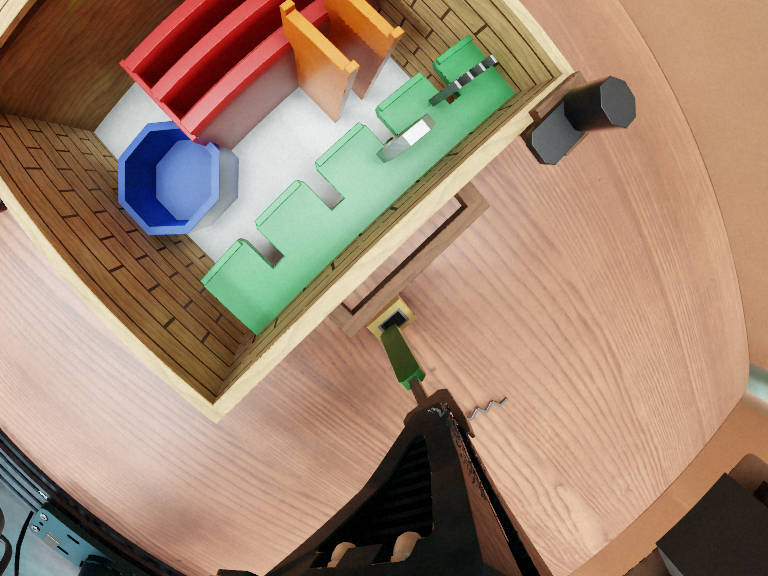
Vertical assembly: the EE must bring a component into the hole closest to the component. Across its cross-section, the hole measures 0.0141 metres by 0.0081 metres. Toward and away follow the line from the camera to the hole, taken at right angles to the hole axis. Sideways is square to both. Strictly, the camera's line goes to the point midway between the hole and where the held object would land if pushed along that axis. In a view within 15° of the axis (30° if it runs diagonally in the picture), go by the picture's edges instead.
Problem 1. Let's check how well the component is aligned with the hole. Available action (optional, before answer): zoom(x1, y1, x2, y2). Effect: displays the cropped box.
zoom(340, 290, 440, 390)
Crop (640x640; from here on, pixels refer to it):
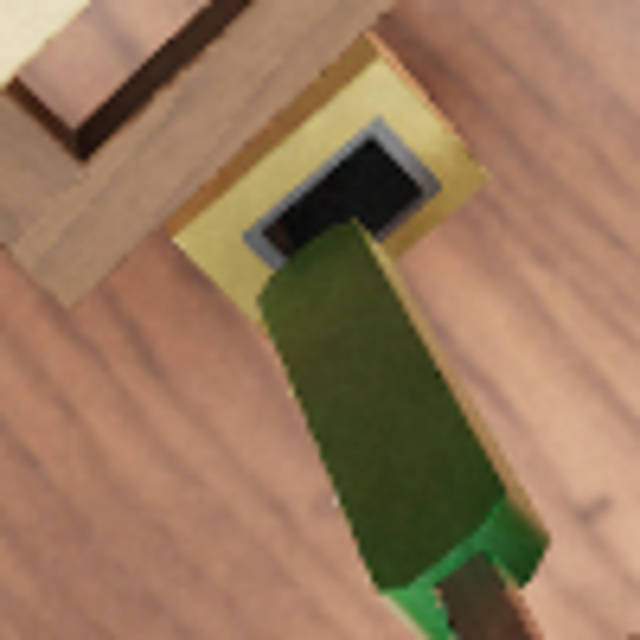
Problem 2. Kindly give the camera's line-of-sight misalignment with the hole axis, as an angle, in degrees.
23
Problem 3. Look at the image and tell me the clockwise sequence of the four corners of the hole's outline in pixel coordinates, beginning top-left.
[259, 231], [371, 133], [424, 192], [313, 288]
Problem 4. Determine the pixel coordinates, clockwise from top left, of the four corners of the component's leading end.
[257, 283], [341, 215], [380, 260], [297, 327]
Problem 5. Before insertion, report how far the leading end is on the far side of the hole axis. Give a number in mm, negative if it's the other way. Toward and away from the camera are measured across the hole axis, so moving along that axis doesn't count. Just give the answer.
1.7
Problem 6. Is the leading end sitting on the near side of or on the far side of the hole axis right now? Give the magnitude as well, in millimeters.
1.7 mm to the far side
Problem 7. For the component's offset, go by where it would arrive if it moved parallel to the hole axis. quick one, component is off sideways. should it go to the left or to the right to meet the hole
to the right
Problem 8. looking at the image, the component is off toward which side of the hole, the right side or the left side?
the left side
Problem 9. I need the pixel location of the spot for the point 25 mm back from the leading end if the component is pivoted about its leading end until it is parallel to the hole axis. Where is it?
[375, 377]
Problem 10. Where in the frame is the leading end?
[319, 272]
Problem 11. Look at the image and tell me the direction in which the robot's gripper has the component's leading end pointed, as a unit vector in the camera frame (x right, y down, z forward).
[-0.16, -0.24, 0.96]
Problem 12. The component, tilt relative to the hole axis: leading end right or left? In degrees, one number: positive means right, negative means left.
1
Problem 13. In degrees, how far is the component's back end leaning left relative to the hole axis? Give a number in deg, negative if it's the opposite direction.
1
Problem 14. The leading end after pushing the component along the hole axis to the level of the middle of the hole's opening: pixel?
[308, 250]
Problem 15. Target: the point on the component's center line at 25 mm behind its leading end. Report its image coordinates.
[371, 377]
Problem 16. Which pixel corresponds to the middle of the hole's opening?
[342, 211]
